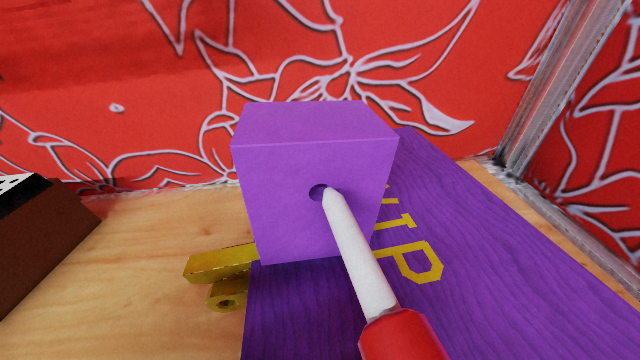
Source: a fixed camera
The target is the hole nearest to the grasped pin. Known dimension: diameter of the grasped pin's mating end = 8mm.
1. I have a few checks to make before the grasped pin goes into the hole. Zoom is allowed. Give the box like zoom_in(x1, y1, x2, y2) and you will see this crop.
zoom_in(250, 140, 390, 280)
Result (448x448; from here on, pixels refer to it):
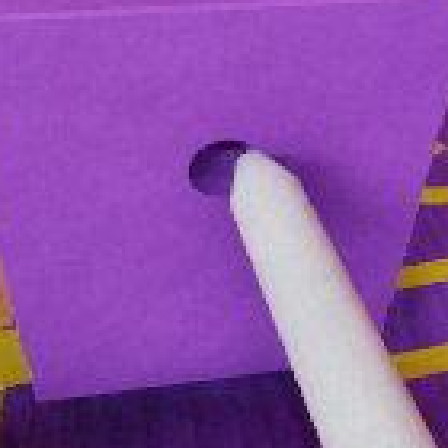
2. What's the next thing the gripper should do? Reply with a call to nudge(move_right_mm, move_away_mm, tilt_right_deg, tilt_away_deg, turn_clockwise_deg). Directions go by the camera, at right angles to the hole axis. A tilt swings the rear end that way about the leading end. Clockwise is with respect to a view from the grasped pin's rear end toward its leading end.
nudge(-3.1, 4.7, -6, -2, 0)
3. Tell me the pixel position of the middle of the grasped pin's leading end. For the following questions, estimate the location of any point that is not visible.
(250, 162)
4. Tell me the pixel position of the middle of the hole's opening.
(225, 169)
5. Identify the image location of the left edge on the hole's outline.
(188, 179)
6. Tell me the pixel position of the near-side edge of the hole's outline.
(217, 141)
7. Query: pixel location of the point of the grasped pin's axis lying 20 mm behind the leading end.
(313, 301)
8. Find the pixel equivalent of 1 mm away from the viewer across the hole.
5.9
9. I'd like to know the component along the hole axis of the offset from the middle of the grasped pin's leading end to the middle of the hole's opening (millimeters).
5 mm
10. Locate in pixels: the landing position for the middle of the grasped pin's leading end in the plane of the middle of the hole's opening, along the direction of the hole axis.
(242, 135)
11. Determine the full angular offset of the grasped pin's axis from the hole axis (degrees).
6°
